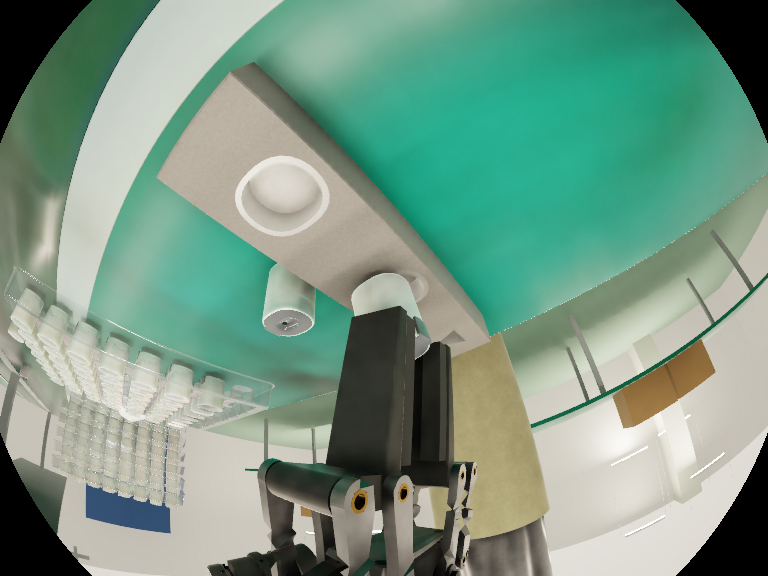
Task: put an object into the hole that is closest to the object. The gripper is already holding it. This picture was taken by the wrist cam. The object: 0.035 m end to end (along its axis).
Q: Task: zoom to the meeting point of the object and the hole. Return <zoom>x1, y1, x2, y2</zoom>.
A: <zoom>270, 180, 450, 360</zoom>
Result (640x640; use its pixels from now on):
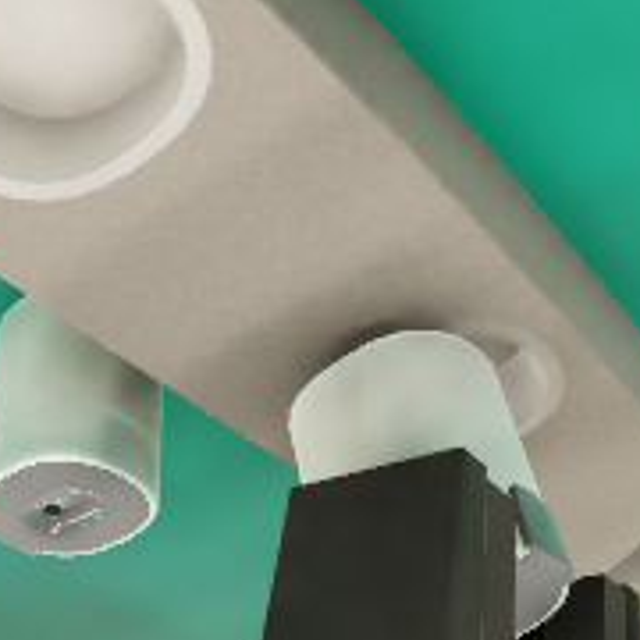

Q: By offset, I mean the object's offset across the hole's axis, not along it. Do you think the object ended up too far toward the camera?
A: Yes

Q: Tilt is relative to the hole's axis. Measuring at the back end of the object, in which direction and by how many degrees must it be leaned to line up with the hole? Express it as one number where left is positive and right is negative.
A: +6°

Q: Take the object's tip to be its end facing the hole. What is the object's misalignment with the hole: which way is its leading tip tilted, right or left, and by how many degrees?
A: Left, 6 degrees

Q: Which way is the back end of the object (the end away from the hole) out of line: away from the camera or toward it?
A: Toward it

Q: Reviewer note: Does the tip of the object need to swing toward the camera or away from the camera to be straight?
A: The tip needs to swing 3° toward the camera.

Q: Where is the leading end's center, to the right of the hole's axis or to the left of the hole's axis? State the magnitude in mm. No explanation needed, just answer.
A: 7 mm left

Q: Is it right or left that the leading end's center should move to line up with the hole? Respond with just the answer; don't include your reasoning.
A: Right
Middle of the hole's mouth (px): (444, 401)
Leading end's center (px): (394, 406)
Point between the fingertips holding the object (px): (484, 565)
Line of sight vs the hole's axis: 53 degrees
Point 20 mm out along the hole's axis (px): (464, 515)
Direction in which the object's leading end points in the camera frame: [-0.22, -0.72, 0.66]
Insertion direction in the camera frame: [-0.12, -0.78, 0.62]
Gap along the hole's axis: 4 mm
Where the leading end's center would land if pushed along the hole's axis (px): (391, 382)
